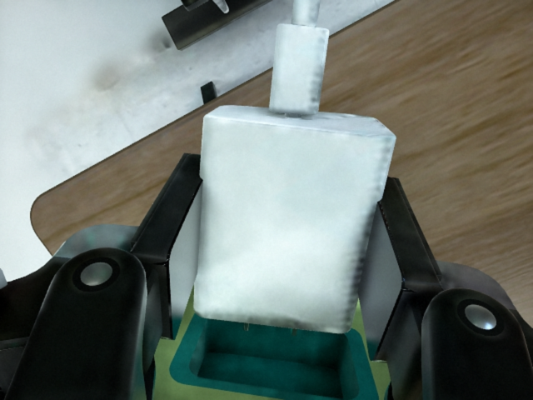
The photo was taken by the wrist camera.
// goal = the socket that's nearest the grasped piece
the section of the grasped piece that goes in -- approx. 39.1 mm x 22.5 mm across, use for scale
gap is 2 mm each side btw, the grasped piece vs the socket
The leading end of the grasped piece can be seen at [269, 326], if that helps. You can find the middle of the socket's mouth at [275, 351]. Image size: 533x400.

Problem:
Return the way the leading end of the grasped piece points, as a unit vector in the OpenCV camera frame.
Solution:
[-0.10, 0.93, 0.35]
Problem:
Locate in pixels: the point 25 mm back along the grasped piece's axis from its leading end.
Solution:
[280, 244]
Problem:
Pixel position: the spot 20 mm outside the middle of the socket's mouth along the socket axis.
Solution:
[285, 287]
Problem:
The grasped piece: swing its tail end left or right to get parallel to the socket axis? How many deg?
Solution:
0.6° right
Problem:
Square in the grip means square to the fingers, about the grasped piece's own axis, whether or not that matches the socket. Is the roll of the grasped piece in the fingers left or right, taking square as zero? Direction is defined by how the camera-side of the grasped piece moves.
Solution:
Right
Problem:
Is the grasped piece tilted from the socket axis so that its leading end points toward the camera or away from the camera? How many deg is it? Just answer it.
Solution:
2.6° away
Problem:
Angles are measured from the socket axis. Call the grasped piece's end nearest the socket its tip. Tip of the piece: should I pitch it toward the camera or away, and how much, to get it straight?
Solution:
Toward, 2.6°
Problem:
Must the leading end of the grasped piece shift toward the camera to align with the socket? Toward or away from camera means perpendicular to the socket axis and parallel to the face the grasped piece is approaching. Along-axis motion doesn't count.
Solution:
Yes
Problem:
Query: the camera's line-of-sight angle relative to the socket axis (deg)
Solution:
50.5
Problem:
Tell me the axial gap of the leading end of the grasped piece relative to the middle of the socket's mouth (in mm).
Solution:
6
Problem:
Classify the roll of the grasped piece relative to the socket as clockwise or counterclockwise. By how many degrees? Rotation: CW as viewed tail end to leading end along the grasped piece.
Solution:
1.4° counterclockwise
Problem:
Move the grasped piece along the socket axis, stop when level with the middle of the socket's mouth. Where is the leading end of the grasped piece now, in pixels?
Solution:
[267, 346]
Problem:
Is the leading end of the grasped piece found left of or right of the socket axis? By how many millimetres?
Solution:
2 mm left
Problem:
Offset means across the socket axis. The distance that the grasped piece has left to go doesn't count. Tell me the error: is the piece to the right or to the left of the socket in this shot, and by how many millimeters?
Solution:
To the left, 2 millimeters
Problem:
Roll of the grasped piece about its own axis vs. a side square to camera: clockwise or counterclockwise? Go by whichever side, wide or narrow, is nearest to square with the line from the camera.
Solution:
Counterclockwise
